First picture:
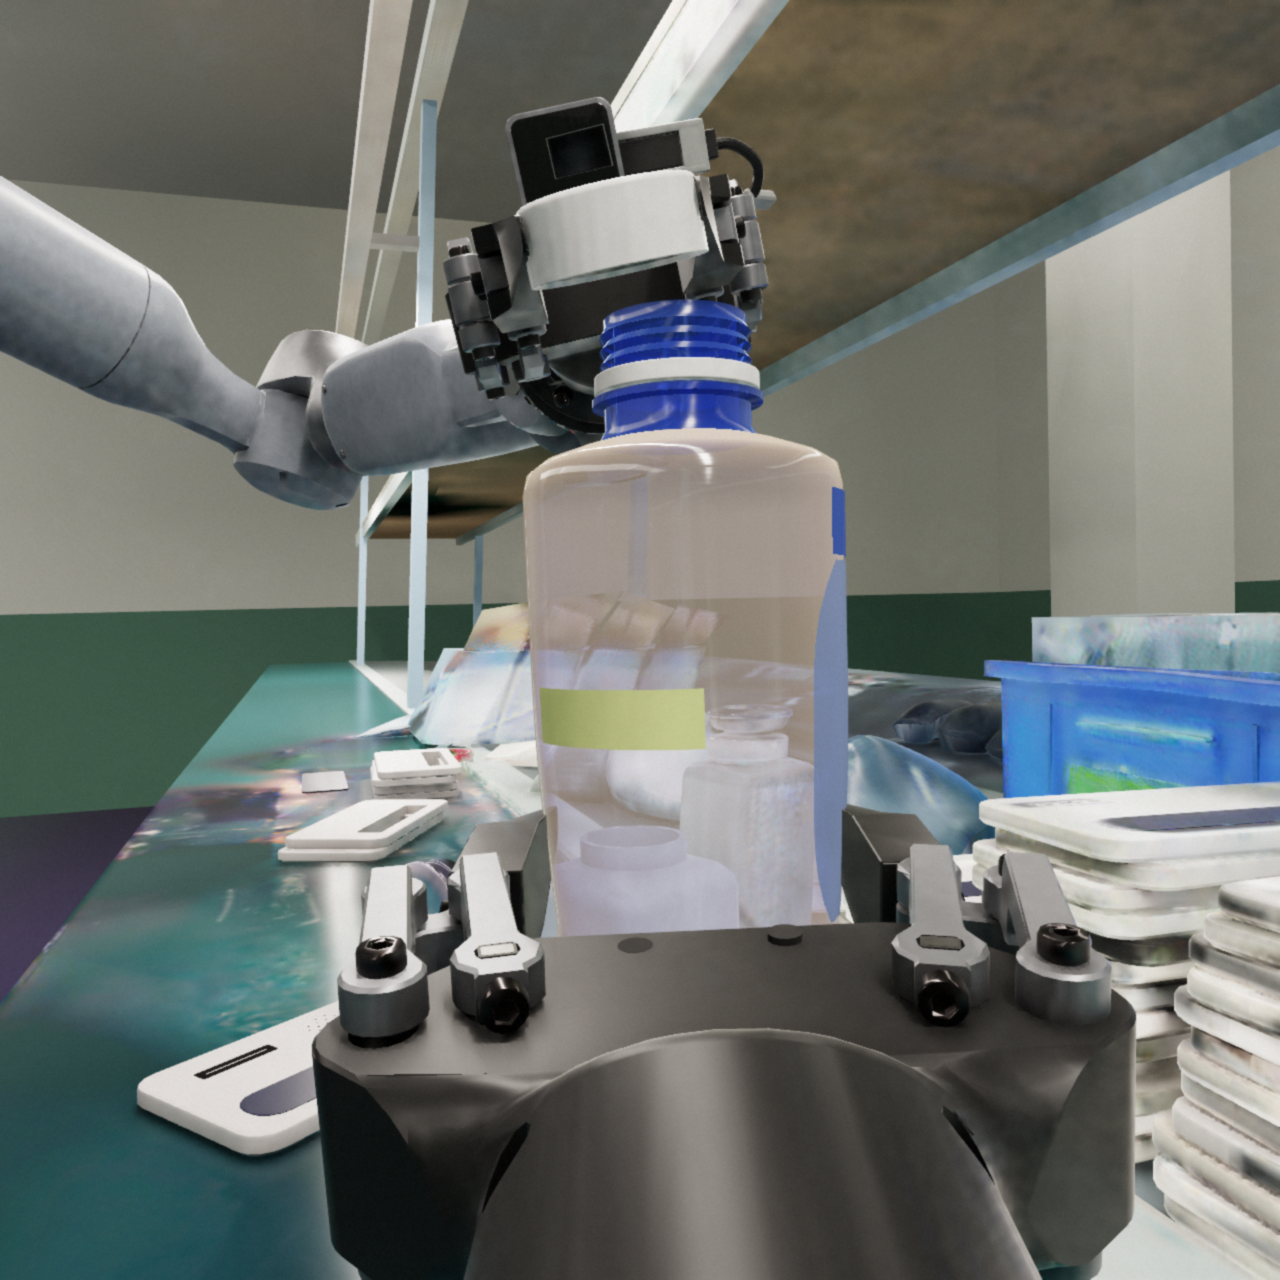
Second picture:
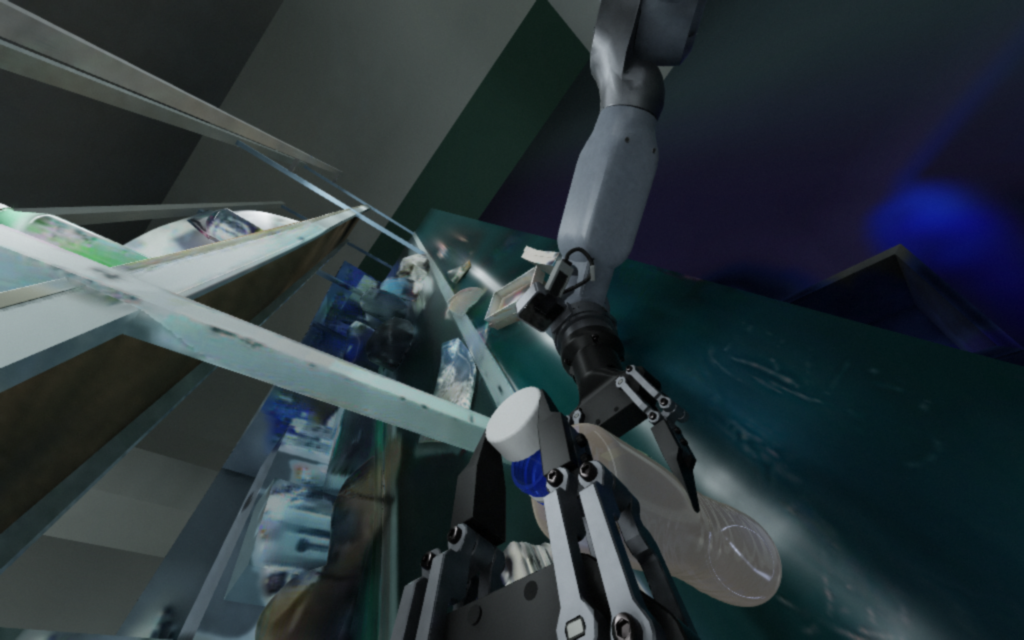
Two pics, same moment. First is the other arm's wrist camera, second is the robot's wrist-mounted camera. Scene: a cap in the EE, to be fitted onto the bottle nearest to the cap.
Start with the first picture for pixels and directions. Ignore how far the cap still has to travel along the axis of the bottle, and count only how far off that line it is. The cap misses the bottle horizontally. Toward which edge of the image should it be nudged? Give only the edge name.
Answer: right
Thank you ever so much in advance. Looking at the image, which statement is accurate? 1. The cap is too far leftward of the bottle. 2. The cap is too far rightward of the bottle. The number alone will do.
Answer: 1
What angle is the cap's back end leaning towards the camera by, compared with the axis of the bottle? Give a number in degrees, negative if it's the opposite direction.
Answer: 16
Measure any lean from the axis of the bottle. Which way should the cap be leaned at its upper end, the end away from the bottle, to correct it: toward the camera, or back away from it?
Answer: Back away from it
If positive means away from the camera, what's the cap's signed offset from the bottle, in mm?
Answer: -6.6 mm
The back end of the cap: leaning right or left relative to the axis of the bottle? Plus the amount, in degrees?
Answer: left, 10 degrees
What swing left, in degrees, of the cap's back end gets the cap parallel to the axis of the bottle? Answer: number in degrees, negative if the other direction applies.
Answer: -10
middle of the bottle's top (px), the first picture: (674, 320)
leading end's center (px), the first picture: (620, 271)
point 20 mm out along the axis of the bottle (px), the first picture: (672, 224)
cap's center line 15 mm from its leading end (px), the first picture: (604, 193)
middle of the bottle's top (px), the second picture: (529, 459)
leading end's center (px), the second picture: (530, 431)
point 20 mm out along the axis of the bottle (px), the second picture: (500, 446)
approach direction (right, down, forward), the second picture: [0.75, 0.50, 0.42]
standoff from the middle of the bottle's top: 8.5 mm
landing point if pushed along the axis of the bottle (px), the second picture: (541, 437)
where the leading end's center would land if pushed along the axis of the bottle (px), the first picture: (621, 312)
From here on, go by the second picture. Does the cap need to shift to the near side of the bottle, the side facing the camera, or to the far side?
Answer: far
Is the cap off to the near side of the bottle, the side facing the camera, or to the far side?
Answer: near
